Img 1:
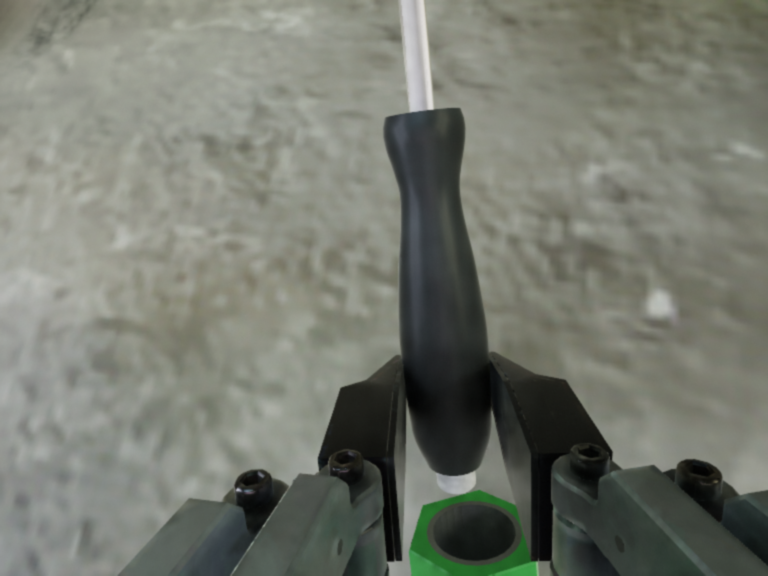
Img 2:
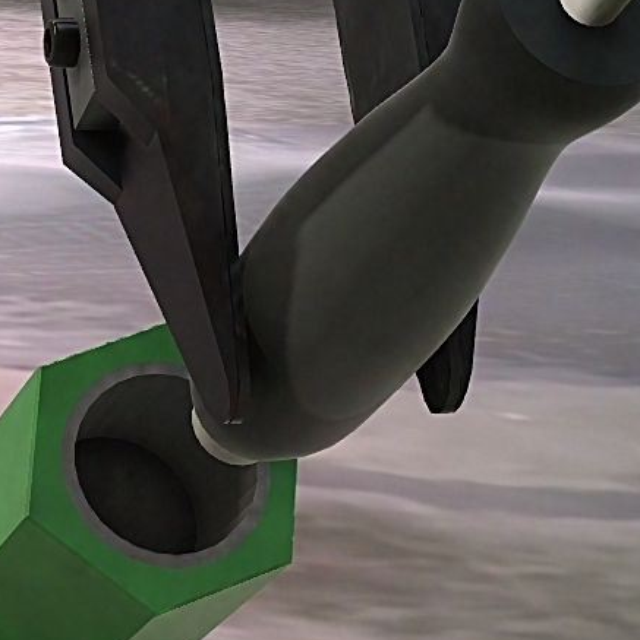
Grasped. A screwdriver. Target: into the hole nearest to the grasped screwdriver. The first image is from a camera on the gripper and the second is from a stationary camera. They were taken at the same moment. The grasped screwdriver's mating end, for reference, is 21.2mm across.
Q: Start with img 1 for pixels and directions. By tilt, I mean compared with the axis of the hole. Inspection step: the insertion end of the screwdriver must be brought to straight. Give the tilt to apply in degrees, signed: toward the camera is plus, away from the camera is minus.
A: 3°

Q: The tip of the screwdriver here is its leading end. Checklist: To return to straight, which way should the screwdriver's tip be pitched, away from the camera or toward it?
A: The tip should be pitched 3° toward the camera.

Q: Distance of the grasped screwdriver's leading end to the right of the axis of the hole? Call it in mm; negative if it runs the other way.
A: -3

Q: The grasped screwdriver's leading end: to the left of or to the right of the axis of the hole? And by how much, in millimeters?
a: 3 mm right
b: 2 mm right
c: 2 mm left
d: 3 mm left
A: d
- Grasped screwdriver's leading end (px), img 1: (456, 482)
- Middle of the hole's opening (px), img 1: (473, 530)
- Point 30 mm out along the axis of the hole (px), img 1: (464, 431)
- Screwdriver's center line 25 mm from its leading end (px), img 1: (449, 399)
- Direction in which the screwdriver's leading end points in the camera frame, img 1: [0.12, 0.96, 0.26]
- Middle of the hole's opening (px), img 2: (166, 463)
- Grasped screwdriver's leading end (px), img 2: (234, 424)
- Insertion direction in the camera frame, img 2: [-0.25, 0.30, 0.92]
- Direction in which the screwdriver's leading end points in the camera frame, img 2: [-0.24, 0.34, 0.91]
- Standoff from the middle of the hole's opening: 15 mm
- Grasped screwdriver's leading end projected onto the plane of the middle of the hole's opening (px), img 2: (193, 466)
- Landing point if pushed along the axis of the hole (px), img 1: (461, 530)
